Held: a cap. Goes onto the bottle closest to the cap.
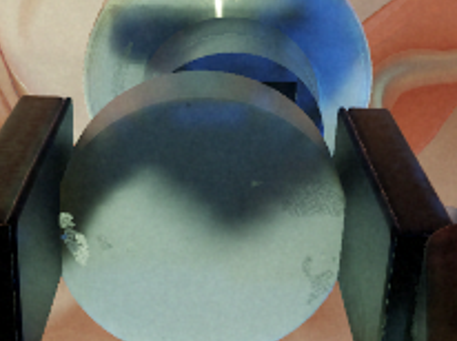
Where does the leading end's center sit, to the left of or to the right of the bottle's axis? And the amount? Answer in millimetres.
left, 5 mm

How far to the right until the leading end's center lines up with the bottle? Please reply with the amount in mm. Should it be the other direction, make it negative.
5
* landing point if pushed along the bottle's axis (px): (202, 137)

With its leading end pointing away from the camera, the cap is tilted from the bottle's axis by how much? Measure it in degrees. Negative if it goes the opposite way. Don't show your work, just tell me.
3

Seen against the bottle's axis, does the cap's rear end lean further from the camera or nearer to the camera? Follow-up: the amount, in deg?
nearer, 3°
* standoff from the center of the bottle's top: 20 mm

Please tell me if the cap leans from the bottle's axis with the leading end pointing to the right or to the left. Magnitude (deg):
0°

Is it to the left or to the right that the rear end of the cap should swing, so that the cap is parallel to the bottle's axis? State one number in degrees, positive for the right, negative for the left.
0
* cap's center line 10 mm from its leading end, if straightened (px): (201, 238)
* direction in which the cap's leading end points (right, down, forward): [-0.03, -0.35, 0.94]
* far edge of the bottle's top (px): (232, 219)
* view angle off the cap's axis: 27°
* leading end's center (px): (201, 199)
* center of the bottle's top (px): (231, 139)
